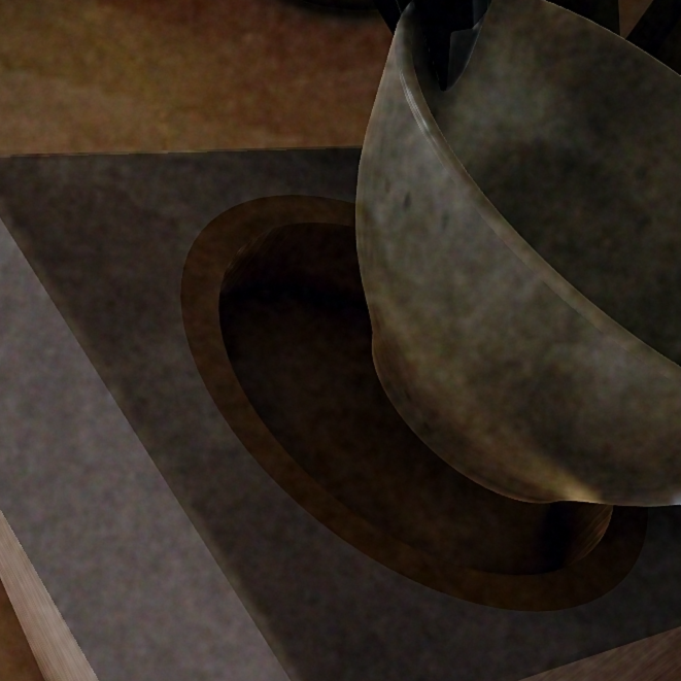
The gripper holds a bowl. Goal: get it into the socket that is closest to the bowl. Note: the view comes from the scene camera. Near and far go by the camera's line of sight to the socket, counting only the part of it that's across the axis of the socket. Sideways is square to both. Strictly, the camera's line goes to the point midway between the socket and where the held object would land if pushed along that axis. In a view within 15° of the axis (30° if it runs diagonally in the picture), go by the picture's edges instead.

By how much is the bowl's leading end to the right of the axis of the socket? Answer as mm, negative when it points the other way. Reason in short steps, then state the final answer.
Leading end at (478, 402), socket at (422, 387)
Gap along the axis ≈ 1.7 mm
Pushed straight in, it lands at (473, 408)
Its miss has a component of 52.5 px right
Scale that way ≈ 5.25 px/mm
Offset = 52.5 / 5.25 = 10.0 mm
Answer: 10.0

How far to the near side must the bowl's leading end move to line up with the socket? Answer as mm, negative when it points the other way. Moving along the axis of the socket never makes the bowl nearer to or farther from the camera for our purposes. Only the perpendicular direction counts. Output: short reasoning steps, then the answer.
Leading end at (478, 402), socket at (422, 387)
Gap along the axis ≈ 1.7 mm
Pushed straight in, it lands at (473, 408)
Its miss has a component of 16.2 px to the far side
Scale that way ≈ 2.87 px/mm
Offset = 16.2 / 2.87 = 5.6 mm
Answer: 5.6

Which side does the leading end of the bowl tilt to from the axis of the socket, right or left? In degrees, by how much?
Left, 2°

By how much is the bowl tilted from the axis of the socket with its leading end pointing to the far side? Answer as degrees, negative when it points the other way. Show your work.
Leading end at (478, 402)
50 mm back along its center line: (640, 220)
If it were straight, that would be at (630, 220)
The difference has a component of 7.3 px to the far side
At about 2.48 px/mm, that's 7.3 / 2.48 = 2.9 mm
Its rear end leans asin(2.9 / 50) = 3° that way, so its leading end points to the near side
Answer: -3

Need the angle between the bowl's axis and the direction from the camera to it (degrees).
61°

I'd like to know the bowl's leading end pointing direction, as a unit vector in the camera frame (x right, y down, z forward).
[-0.53, 0.67, 0.52]
